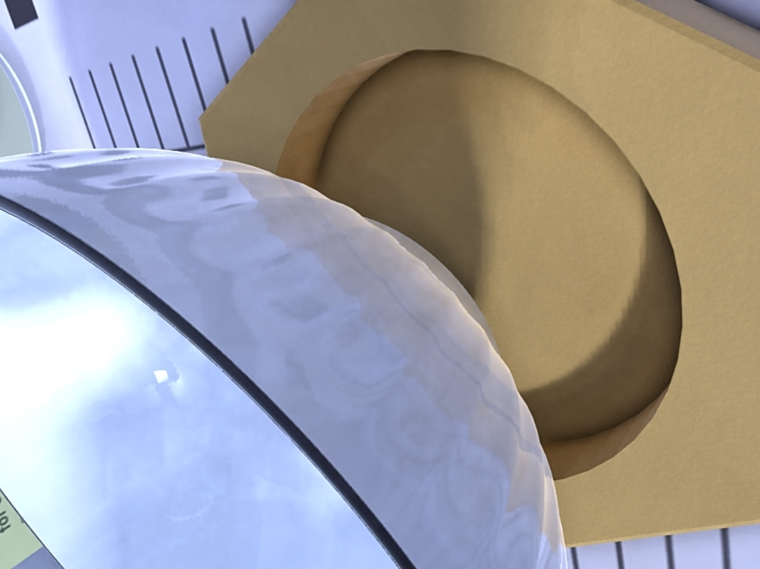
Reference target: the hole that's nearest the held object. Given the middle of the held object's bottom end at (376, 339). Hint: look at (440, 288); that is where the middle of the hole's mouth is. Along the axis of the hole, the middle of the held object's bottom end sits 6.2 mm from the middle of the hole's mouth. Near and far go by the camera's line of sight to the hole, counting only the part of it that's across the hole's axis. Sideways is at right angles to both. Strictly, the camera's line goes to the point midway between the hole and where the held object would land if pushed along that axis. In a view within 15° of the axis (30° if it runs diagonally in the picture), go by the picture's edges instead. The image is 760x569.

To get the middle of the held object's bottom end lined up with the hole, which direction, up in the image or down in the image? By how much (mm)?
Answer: Up, 0.5 mm

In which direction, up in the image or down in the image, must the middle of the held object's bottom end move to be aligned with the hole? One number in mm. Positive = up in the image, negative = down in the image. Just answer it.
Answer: 0.5

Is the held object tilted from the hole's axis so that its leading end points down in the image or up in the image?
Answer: Up

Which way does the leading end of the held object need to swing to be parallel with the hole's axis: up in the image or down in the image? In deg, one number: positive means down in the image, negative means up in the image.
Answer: 6

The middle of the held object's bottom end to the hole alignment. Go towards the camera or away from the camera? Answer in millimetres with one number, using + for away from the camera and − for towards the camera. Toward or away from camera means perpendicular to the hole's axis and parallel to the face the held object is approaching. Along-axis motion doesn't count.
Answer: -15.2

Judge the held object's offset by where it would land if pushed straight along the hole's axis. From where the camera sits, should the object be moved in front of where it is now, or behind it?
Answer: in front

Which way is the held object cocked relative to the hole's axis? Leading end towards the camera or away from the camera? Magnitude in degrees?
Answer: Towards, 6 deg

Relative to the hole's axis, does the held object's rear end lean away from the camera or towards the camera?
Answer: Away

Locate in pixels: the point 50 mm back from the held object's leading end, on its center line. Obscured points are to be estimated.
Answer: (178, 531)

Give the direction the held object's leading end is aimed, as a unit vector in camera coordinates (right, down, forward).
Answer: [0.57, -0.51, 0.64]

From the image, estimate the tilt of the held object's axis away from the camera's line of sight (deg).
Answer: 53 deg

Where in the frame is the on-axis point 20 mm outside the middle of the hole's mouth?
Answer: (377, 336)

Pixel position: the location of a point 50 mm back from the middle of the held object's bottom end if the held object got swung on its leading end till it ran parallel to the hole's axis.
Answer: (169, 497)

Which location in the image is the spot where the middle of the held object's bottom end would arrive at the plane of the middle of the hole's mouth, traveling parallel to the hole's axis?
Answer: (394, 326)
